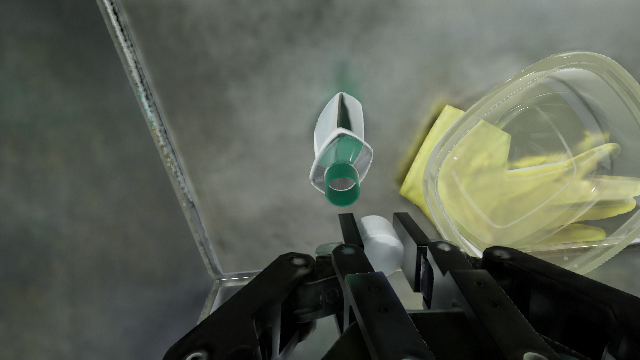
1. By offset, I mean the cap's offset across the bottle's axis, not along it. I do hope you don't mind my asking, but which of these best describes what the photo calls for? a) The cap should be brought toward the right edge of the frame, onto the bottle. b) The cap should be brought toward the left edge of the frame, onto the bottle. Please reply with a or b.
b
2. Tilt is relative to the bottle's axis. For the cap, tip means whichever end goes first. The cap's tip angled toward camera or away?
away
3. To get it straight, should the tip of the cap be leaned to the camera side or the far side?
Lean it 8° to the camera side.
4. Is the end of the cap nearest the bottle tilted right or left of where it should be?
left
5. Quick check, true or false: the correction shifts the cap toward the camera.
True
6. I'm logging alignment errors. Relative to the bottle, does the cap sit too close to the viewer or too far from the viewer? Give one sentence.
It sits too far from the viewer.
